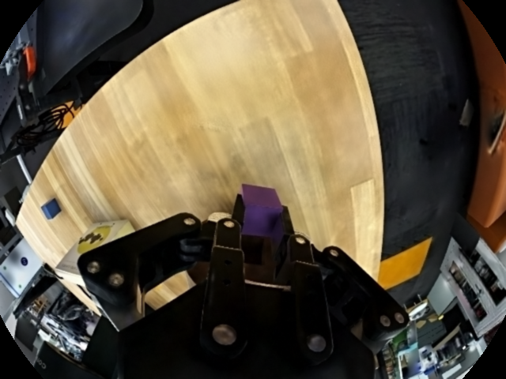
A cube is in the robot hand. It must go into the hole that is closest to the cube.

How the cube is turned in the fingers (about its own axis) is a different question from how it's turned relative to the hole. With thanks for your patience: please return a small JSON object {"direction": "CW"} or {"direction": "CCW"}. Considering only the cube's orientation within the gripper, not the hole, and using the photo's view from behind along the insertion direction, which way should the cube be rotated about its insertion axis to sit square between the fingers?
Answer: {"direction": "CW"}
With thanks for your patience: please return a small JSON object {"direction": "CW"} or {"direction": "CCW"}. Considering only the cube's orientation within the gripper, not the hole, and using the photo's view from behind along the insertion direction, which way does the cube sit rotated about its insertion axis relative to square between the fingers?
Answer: {"direction": "CCW"}
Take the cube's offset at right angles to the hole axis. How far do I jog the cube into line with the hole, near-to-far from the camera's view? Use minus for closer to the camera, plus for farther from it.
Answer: -13.1 mm
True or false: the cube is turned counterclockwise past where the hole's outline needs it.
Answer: True
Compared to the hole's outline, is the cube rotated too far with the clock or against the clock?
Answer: against
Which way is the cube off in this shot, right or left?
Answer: It's off to the right.
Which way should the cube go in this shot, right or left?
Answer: It should go left.
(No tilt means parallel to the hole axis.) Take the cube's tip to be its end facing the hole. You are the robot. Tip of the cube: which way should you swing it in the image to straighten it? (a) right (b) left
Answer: a
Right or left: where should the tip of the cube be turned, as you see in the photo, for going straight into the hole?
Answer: right
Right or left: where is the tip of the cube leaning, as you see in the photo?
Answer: left
